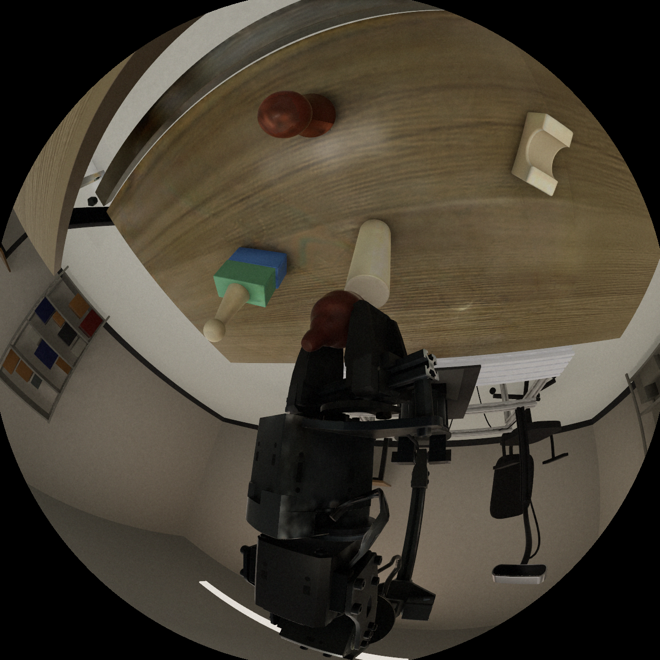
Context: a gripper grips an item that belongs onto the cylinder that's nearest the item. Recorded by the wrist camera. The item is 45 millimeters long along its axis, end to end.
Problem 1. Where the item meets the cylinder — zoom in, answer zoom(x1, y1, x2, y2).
zoom(230, 250, 420, 440)
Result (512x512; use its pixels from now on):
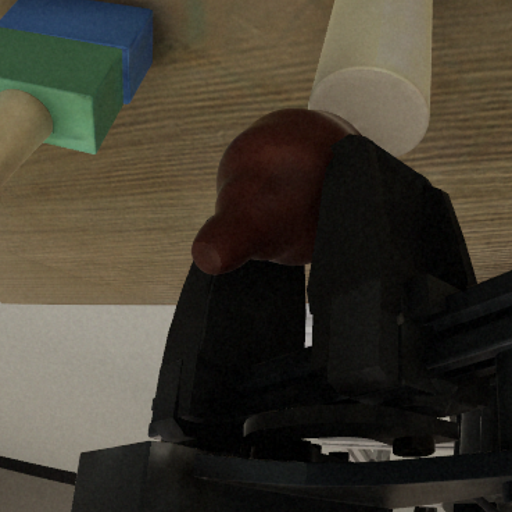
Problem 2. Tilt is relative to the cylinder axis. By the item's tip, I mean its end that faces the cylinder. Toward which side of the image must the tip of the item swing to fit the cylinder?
Left
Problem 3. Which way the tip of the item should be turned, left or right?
It should be turned to the left.
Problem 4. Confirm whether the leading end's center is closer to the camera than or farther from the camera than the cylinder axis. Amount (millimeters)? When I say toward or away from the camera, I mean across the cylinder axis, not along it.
Farther, 3.4 mm
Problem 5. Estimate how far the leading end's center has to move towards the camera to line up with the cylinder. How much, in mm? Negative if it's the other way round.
3.4
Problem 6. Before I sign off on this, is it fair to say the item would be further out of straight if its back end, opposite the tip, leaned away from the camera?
No
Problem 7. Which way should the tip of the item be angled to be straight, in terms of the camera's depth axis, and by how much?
Toward the camera, 17°
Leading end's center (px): [323, 162]
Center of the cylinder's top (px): [368, 118]
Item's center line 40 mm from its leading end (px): [221, 245]
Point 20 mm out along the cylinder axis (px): [358, 178]
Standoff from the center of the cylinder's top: 13.8 mm
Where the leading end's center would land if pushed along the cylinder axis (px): [332, 123]
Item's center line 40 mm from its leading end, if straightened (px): [291, 312]
